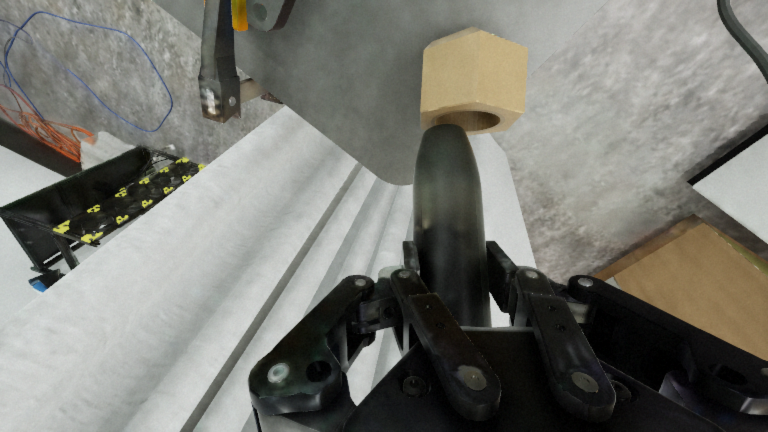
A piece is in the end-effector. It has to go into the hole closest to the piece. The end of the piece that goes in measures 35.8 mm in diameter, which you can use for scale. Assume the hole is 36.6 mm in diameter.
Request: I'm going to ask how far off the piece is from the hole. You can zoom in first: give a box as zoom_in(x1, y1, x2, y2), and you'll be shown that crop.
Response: zoom_in(270, 50, 580, 360)
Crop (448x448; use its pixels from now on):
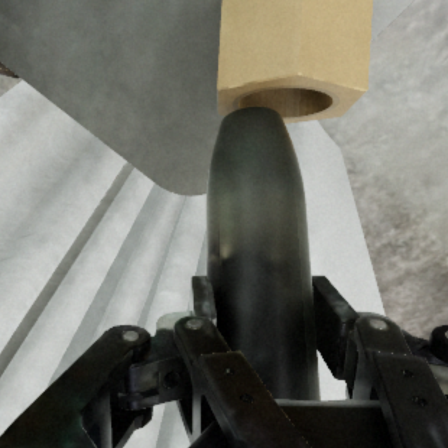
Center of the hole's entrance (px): (284, 104)
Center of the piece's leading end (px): (250, 119)
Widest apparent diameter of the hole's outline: 95 px
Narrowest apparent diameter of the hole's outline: 30 px
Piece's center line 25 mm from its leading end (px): (253, 176)
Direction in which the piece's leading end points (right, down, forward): [0.00, -0.98, 0.21]
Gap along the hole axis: 5 mm
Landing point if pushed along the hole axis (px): (251, 107)
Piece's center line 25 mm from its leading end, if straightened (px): (247, 179)

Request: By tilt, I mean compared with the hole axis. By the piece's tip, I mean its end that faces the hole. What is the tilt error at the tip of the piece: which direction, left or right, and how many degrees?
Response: Left, 6°

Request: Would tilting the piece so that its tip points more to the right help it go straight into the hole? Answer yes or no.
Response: yes

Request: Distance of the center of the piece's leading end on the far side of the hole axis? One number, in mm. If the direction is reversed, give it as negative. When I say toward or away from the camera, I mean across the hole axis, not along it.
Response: 3

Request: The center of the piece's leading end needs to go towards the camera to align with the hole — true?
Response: Yes

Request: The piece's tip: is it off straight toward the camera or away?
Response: Away, by 12°.
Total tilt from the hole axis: 13°
